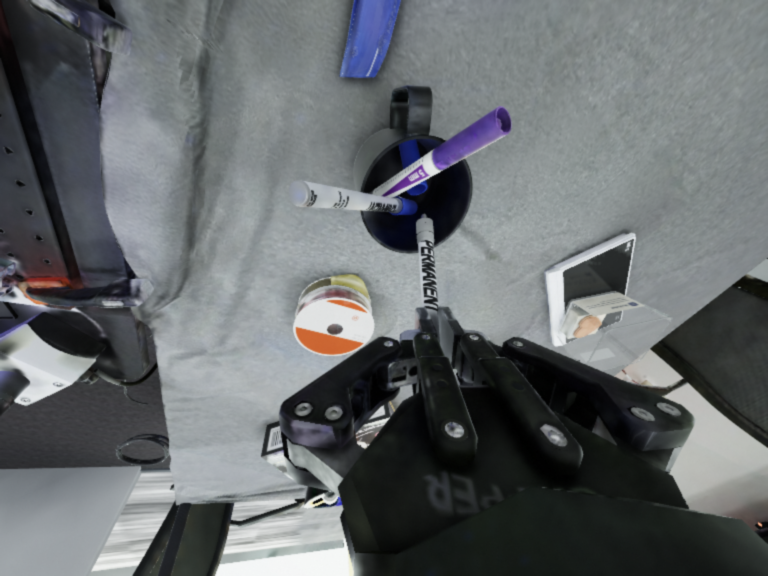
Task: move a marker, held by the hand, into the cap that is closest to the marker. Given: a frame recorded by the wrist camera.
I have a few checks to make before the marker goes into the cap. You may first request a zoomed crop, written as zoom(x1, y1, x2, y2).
zoom(370, 180, 500, 310)
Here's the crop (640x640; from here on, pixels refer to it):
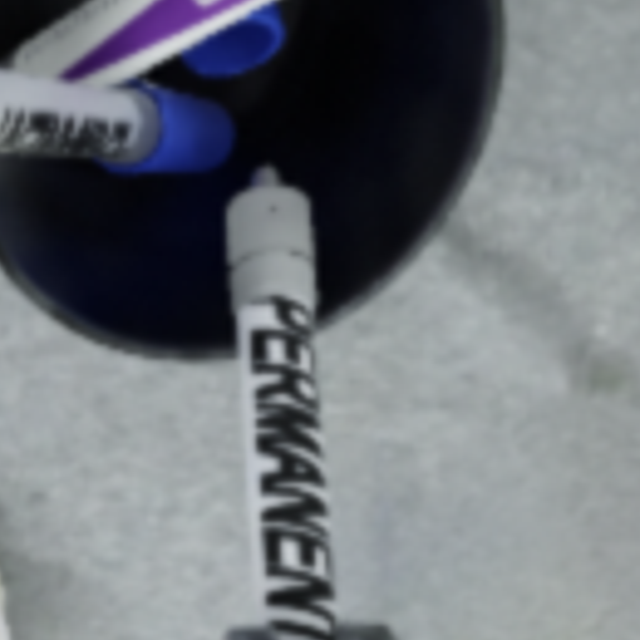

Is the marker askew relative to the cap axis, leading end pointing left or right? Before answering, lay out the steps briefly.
Leading end at (264, 169)
50 mm back along its center line: (284, 455)
If it were straight, that would be at (329, 467)
The difference has a component of 40.8 px left
At about 6.88 px/mm, that's 40.8 / 6.88 = 5.9 mm
Its rear end leans asin(5.9 / 50) = 7° that way, so its leading end points right
So: Right

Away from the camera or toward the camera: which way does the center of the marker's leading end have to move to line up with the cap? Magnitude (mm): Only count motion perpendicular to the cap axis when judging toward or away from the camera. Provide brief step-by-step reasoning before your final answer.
Leading end at (264, 169), cap at (233, 47)
Gap along the axis ≈ 25.1 mm
Pushed straight in, it lands at (234, 30)
Its miss has a component of 16.1 px toward the camera
Scale that way ≈ 3.36 px/mm
Offset = 16.1 / 3.36 = 4.8 mm
So: Away, 4.8 mm

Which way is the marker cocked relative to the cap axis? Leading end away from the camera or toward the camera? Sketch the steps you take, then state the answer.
If it were straight, the marker would be seen about 64° from end-on
It's seen about 54° from end-on
Its rear end leans 64 - 54 = 10° toward the camera, so its leading end points away from the camera
So: Away

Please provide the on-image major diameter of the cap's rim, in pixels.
87 px

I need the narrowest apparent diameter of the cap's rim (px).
47 px

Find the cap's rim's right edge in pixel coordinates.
(276, 35)

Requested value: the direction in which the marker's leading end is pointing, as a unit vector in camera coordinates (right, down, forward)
[0.00, -0.93, 0.36]
